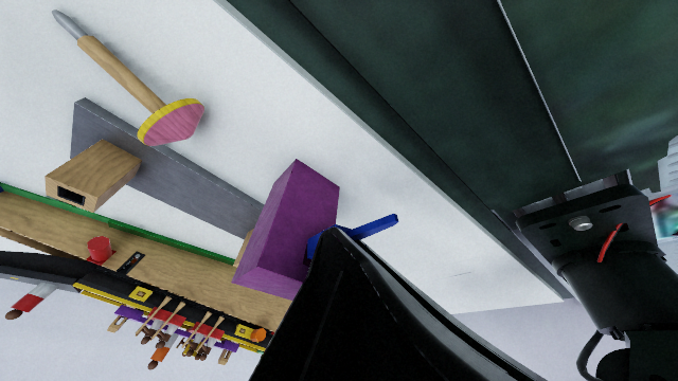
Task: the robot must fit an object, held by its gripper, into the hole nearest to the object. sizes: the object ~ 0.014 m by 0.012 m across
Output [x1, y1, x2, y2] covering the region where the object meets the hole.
[280, 210, 390, 320]
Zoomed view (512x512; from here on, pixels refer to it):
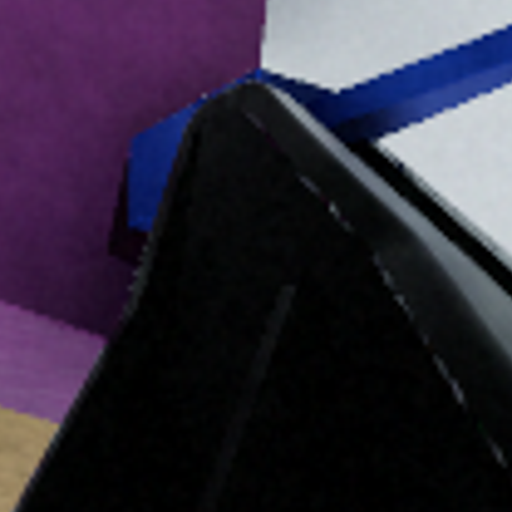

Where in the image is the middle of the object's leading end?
[172, 189]

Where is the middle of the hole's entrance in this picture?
[166, 222]

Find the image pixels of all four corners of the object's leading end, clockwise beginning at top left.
[129, 137], [211, 155], [214, 241], [127, 227]

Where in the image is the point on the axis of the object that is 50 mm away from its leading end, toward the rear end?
[456, 56]

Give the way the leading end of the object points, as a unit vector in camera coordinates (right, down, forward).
[-0.65, 0.46, 0.61]

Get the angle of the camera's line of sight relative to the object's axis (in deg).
39.2°

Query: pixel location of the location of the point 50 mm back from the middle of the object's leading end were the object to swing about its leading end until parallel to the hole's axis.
[453, 46]

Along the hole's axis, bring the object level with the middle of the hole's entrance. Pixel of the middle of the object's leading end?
[155, 197]

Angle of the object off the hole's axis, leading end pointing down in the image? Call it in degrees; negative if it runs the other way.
-1.1

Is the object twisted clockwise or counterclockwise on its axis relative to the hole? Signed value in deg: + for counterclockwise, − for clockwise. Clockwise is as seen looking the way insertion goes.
12.1

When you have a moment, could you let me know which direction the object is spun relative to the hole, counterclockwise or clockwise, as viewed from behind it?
Counterclockwise
